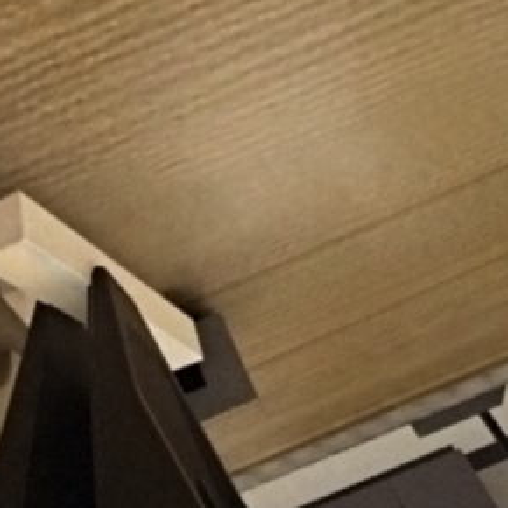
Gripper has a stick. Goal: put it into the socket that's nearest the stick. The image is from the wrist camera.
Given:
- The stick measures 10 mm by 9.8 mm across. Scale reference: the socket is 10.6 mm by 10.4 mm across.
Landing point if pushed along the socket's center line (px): (182, 348)
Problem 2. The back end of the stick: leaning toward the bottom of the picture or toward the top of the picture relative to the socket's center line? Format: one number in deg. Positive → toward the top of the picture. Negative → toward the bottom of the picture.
12
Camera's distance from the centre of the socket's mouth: 17.4 cm
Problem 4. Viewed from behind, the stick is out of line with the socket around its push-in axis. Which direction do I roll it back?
Counterclockwise
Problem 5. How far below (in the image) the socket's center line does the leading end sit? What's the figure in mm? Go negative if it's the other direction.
-5.3
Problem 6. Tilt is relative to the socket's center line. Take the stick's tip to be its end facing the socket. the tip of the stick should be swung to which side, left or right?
left
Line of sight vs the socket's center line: 4°
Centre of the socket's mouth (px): (178, 372)
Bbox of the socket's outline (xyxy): [150, 342, 207, 402]
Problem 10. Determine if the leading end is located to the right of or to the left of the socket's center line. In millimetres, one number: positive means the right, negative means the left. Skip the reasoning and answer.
1.4
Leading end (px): (179, 346)
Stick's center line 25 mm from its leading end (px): (128, 312)
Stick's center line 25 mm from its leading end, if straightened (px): (170, 338)
